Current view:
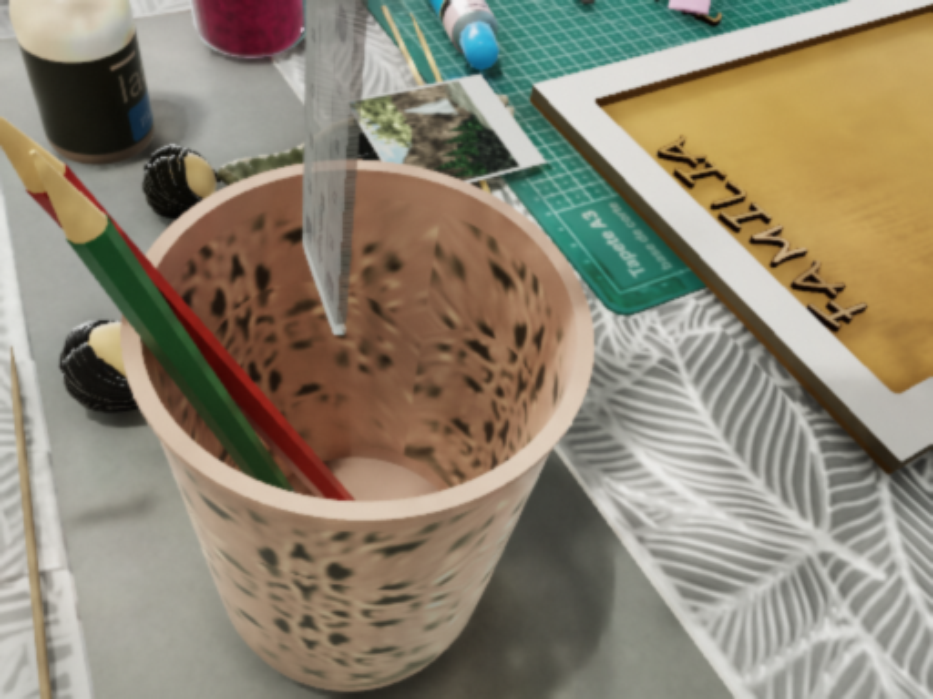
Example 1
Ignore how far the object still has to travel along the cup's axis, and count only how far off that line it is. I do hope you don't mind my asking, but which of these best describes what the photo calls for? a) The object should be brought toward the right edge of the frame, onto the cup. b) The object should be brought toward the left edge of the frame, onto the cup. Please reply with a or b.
a

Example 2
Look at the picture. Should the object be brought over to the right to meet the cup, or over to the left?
right

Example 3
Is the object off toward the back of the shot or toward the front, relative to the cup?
Toward the back

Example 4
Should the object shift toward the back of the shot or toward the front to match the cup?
Toward the front

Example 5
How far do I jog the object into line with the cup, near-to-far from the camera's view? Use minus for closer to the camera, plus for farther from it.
-3.4 mm

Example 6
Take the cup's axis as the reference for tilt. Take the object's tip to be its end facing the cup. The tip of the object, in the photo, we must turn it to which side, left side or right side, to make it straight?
right

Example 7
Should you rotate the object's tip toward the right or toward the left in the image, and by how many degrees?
Toward the right, 2°

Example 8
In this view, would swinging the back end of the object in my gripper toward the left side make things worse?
No

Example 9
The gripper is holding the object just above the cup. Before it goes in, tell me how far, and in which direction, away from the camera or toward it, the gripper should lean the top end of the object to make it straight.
6 degrees, toward the camera

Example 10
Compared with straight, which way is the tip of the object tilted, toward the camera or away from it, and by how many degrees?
Toward the camera, 6°
